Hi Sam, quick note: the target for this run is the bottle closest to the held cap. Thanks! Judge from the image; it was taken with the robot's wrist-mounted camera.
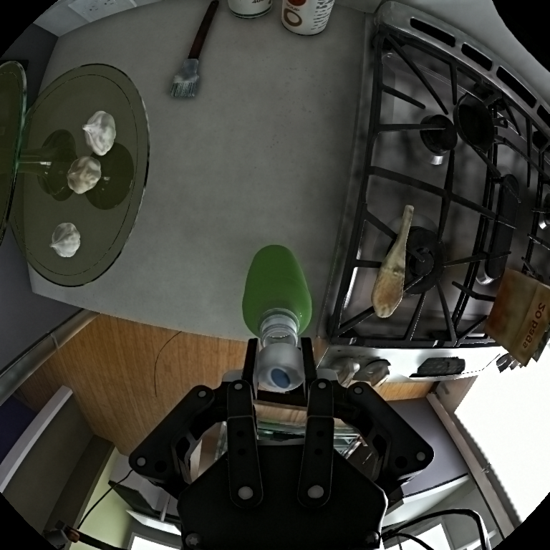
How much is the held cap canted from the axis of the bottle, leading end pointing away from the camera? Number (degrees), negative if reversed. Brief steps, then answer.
If it were straight, the held cap would be seen about 38° from end-on
It's seen about 47° from end-on
Its back end leans 47 - 38 = 9° away from the camera, so its leading end points towards the camera
Answer: -9
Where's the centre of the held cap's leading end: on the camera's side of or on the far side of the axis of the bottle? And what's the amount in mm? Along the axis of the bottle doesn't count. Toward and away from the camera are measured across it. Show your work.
Leading end at (280, 359), bottle at (279, 344)
Gap along the axis ≈ 18.3 mm
Pushed straight on, it lands at (279, 343)
Its miss has a component of 0.8 px towards the camera
Scale that way ≈ 1.12 px/mm
Offset = 0.8 / 1.12 = 0.7 mm
Answer: 0.7 mm to the camera's side
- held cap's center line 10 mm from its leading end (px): (280, 370)
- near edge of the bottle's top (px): (278, 329)
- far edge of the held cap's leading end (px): (281, 373)
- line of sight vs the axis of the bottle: 35 degrees
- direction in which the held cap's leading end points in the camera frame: [0.01, -0.45, 0.89]
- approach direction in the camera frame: [-0.01, -0.32, 0.95]
